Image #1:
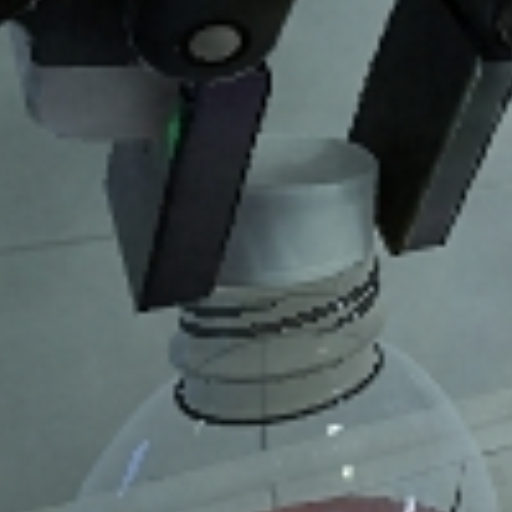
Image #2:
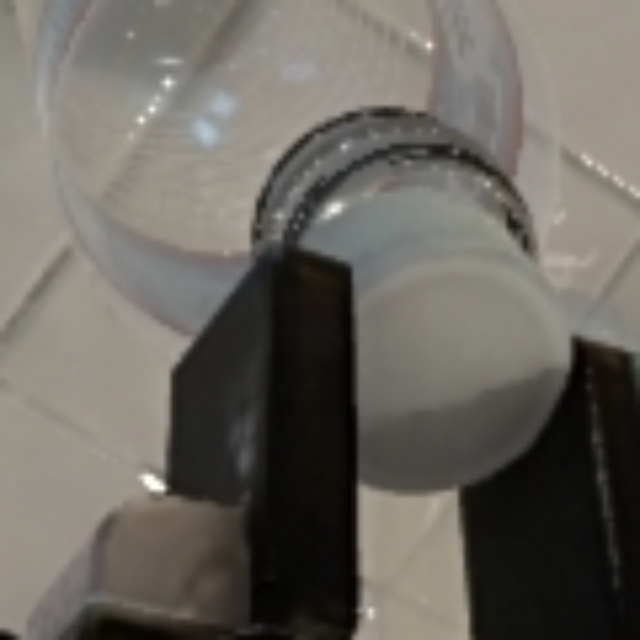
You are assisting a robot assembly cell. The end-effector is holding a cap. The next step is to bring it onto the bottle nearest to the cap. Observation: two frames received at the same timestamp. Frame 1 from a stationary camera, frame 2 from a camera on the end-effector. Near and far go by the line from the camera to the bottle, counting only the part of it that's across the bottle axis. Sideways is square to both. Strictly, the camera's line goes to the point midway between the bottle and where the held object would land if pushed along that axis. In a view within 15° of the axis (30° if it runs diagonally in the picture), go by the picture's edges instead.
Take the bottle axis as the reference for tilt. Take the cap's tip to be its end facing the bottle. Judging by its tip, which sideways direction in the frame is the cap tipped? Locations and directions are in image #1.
Left

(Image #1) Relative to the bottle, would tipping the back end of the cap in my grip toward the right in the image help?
No

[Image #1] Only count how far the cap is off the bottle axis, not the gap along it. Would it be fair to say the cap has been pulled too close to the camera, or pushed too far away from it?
pulled

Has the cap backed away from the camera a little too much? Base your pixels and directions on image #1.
No

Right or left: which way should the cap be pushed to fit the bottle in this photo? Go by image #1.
It should be pushed to the right.

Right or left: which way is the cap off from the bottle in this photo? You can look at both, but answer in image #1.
It's off to the left.

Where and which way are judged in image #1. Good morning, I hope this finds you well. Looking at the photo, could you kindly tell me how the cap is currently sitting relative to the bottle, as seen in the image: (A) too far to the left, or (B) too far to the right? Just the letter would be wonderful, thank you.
A

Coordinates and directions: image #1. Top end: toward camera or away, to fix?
away

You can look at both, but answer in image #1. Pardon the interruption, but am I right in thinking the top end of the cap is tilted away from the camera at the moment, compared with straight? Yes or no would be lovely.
No
